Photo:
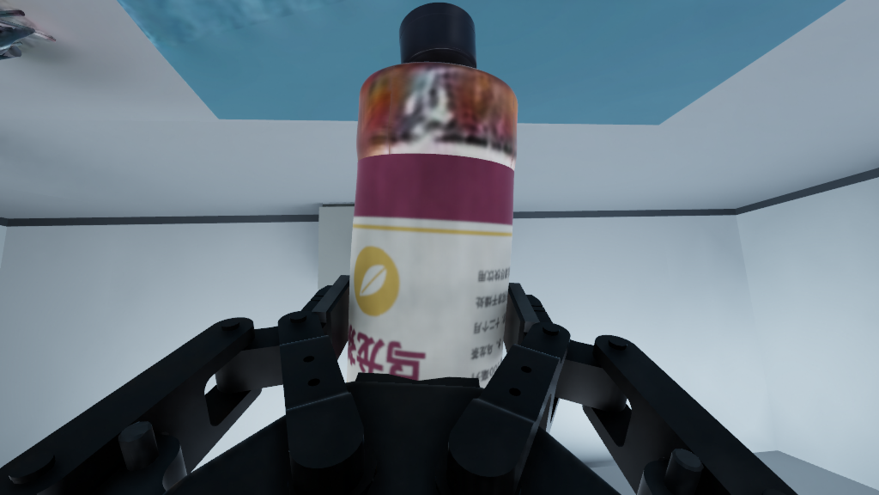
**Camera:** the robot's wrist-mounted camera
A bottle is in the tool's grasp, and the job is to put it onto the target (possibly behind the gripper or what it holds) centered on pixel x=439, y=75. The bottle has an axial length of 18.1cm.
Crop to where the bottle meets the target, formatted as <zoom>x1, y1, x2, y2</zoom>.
<zoom>210, 0, 590, 380</zoom>
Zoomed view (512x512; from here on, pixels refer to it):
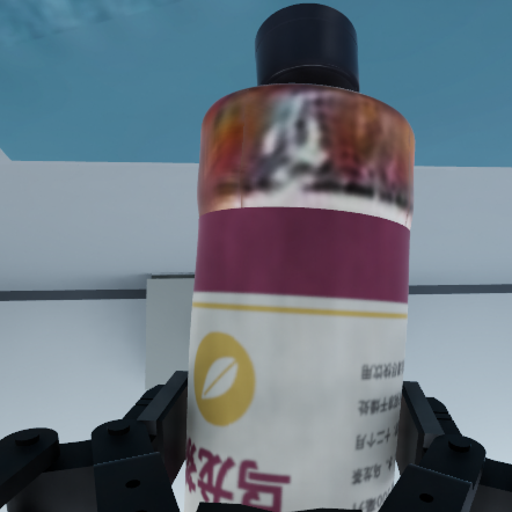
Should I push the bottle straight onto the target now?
Not yet. Swing the bottle's back end 6° to the right and 12° toward the viewer, pivoting on its leading end. Shift the bottle 0.30 cm toward the viewer. Then guide it straight on.
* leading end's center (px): (308, 125)
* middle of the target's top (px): (308, 101)
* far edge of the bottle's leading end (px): (311, 157)
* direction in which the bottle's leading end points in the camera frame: [0.06, -1.00, -0.06]
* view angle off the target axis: 55°
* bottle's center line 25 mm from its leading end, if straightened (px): (312, 203)
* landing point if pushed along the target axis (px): (307, 108)
